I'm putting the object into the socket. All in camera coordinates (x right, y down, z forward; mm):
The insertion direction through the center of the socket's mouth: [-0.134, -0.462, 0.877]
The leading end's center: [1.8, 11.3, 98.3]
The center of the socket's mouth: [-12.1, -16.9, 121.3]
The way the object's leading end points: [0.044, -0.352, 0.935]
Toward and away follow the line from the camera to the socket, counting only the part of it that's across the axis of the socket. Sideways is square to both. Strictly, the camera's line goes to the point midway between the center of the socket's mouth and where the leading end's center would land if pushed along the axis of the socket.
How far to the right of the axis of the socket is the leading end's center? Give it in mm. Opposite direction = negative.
6.9
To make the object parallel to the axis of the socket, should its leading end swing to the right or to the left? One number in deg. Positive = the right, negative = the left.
-8.8
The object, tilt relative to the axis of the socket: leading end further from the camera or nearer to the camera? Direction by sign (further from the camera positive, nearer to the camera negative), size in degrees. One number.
8.8
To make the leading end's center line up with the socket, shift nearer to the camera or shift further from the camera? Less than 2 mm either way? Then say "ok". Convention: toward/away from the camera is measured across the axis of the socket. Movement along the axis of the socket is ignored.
nearer
